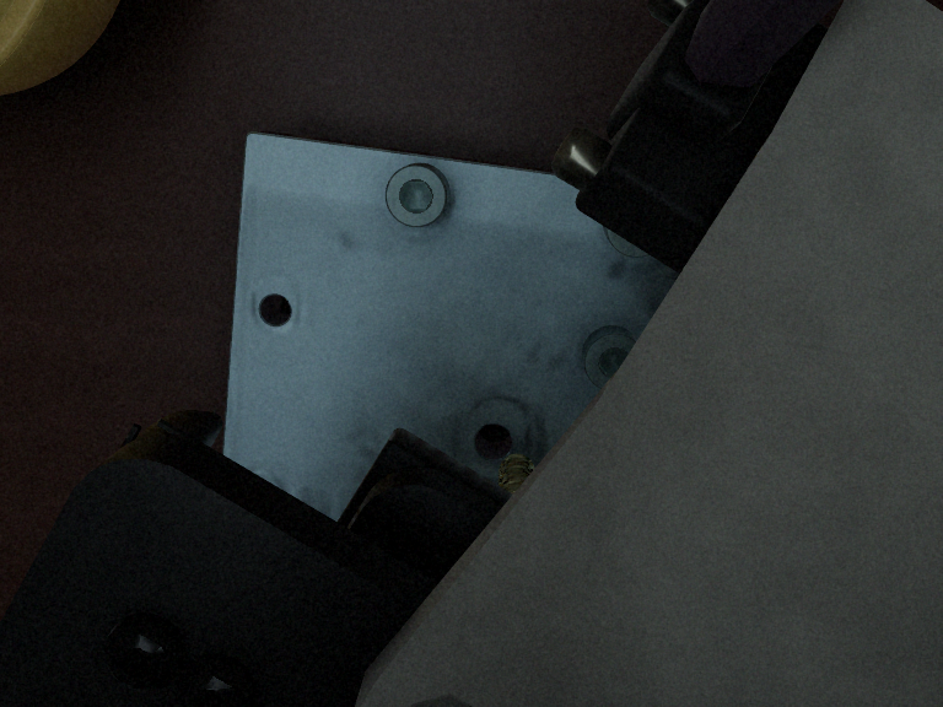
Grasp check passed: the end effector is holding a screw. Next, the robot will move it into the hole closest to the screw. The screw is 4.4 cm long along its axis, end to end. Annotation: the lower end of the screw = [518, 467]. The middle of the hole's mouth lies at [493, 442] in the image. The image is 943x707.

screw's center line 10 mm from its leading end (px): [517, 484]
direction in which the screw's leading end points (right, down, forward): [0.06, -0.23, 0.97]
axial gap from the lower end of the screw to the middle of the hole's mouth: 4 mm
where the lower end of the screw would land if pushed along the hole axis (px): [518, 461]
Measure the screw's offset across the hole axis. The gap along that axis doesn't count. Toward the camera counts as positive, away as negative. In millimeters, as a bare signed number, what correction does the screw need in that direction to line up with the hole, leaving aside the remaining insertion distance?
4
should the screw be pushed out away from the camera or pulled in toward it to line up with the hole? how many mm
pulled in toward the camera, 4 mm
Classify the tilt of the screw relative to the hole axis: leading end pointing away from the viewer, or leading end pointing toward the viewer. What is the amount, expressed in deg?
0°
